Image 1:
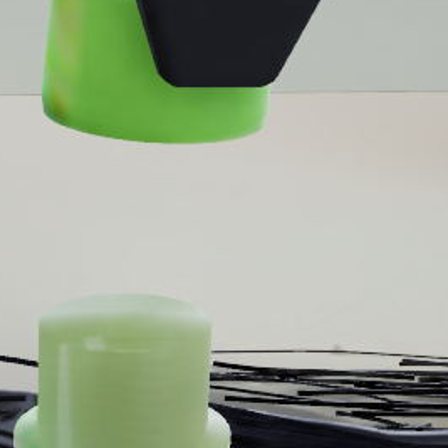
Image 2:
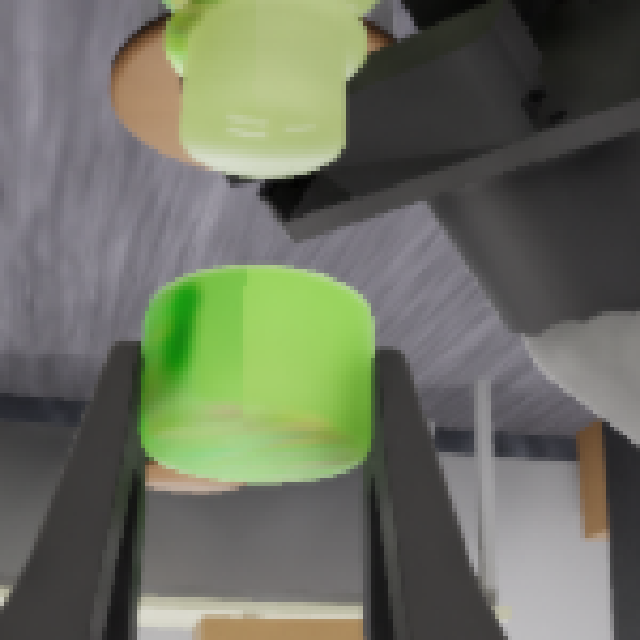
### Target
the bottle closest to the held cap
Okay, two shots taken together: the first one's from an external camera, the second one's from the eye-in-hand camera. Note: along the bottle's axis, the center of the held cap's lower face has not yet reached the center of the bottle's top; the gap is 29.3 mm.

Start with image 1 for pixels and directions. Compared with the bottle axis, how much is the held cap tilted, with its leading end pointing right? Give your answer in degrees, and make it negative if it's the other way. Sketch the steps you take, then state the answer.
Leading end at [153, 115]
10 mm back along its center line: [159, 40]
If it were straight, that would be at [154, 40]
The difference has a component of 4.6 px right
At about 7.64 px/mm, that's 4.6 / 7.64 = 0.6 mm
Its back end leans asin(0.6 / 10) = 3° that way, so its leading end points left
=> -3
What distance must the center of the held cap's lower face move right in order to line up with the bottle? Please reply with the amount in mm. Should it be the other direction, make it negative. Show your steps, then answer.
Leading end at [153, 115], bottle at [125, 322]
Gap along the axis ≈ 29.3 mm
Pushed straight on, it lands at [148, 320]
Its miss has a component of 23.2 px right
Scale that way ≈ 7.18 px/mm
Offset = 23.2 / 7.18 = 3.2 mm
=> -3.2
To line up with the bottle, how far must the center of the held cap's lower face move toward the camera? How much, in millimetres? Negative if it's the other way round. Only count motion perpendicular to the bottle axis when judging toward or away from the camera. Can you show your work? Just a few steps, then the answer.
Image 1: leading end at [153, 115], bottle at [125, 322]
Image 2: leading end at [259, 317], bottle at [262, 139]
Let g be the gap along the axis, d the offset away from image 1's camera, and s the offset to the right in image 1
s ≈ 3.2 mm
In image 1 it looks 27.6 mm out along the axis: 0.93 g + 0.36 d = 27.6
In image 2 it looks 0.0 mm across the axis (right is positive): -0.97 d + 0.26 s = 0.0
Solving: g = 29.3 mm, d = 0.9 mm
=> 0.9
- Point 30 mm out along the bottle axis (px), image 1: [128, 111]
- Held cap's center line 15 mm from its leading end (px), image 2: [256, 424]
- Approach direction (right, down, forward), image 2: [0.02, -0.95, 0.31]
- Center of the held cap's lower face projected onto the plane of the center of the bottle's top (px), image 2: [263, 127]
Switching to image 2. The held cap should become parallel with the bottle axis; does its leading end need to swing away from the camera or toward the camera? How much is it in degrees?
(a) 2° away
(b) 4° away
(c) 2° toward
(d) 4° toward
d
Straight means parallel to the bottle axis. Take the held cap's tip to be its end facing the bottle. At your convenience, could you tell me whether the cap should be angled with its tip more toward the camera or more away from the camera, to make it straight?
Toward
